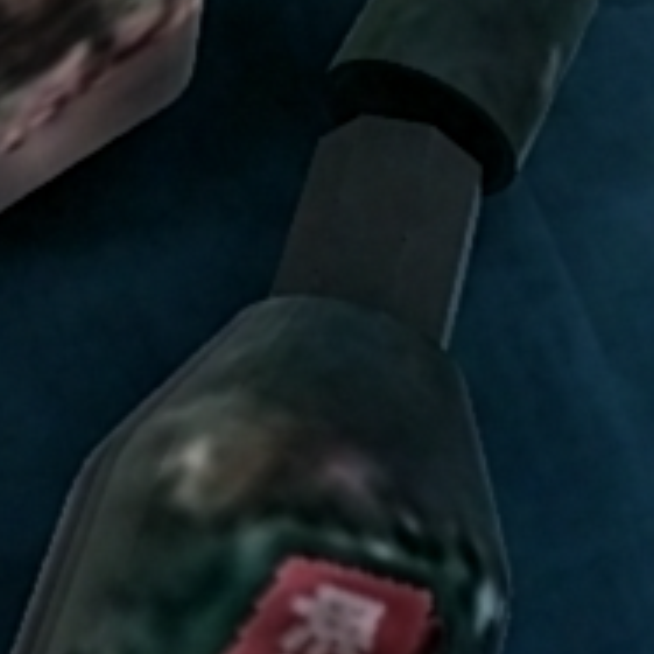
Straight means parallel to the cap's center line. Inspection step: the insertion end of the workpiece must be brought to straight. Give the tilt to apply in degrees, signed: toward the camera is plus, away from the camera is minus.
10°
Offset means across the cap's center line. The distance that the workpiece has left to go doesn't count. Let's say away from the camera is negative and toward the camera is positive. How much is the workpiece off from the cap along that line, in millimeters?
-2.7 mm
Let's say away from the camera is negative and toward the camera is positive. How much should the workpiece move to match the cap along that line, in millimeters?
+2.7 mm
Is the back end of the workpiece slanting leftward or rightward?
It slants rightward.
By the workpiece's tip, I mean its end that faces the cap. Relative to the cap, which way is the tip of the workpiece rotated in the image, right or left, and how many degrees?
Left, 10 degrees
